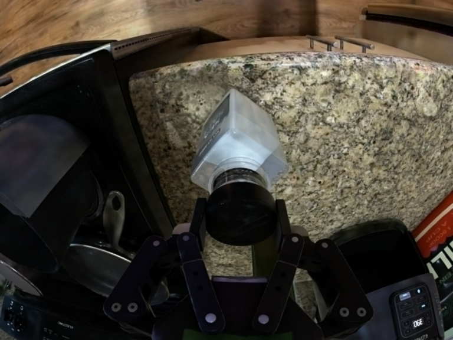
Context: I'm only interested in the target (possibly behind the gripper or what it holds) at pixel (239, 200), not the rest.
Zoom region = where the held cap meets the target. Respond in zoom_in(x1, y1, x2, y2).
zoom_in(180, 140, 310, 270)
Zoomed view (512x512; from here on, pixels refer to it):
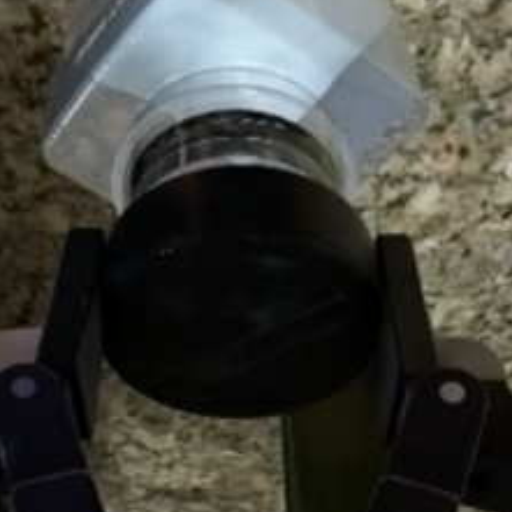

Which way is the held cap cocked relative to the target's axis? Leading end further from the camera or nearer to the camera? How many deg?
Nearer, 1°

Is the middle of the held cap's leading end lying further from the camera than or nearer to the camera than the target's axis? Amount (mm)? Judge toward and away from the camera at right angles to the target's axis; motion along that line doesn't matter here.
Nearer, 3 mm
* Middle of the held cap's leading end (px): [239, 266]
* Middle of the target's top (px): [235, 239]
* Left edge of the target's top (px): [121, 242]
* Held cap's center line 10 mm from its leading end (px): [240, 303]
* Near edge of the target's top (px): [232, 149]
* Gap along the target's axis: 11 mm
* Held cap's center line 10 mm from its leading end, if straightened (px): [240, 303]
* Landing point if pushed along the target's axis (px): [238, 228]
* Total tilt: 1°
